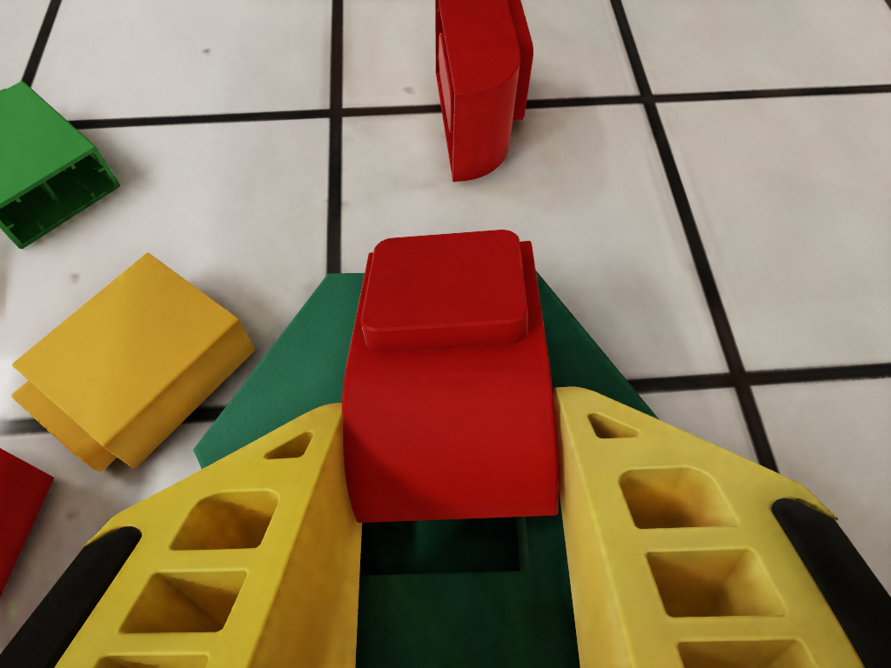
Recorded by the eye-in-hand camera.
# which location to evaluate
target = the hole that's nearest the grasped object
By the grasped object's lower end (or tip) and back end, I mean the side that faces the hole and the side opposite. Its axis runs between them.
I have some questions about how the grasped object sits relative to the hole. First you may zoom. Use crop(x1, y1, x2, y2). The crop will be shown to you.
crop(200, 170, 690, 660)
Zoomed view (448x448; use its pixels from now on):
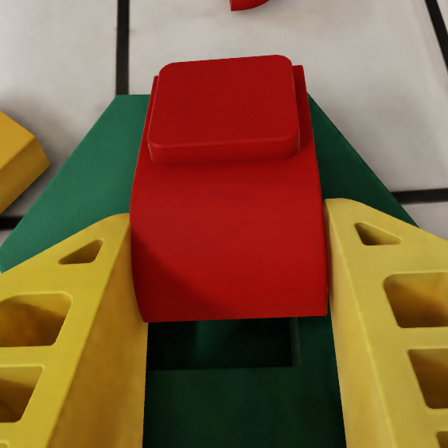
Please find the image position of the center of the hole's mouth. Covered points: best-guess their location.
[215, 249]
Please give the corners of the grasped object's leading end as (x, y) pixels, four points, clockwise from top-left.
[168, 143], [304, 135], [327, 315], [142, 322]
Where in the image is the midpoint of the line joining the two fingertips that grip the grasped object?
[228, 220]
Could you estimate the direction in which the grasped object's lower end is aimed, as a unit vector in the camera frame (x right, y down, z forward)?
[0.10, 0.75, 0.65]
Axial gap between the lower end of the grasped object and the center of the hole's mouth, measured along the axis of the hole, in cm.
1.13 cm
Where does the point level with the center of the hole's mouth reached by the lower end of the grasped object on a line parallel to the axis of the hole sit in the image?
[233, 235]
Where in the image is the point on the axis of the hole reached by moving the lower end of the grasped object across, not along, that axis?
[215, 230]
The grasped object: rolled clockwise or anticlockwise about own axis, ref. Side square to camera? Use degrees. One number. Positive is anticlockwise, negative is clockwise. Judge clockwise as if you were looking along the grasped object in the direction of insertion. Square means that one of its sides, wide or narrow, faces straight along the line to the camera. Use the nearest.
-6.1
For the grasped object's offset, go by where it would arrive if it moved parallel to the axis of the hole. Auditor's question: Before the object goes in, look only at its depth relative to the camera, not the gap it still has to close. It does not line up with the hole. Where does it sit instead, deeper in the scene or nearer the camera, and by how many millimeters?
Deeper in the scene, 3.3 mm
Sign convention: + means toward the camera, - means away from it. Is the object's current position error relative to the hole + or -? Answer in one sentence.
The error is -.
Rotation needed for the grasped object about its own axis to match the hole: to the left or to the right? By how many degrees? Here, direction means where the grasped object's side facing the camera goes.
right, 1.9°
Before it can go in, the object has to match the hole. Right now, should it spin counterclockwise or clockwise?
counterclockwise
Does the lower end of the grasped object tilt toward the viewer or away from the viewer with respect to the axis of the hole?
toward
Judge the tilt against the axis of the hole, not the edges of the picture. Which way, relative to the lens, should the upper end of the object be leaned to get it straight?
Toward the lens
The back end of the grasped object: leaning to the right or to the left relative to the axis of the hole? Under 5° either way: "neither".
left
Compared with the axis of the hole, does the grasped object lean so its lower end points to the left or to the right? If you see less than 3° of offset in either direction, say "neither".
right
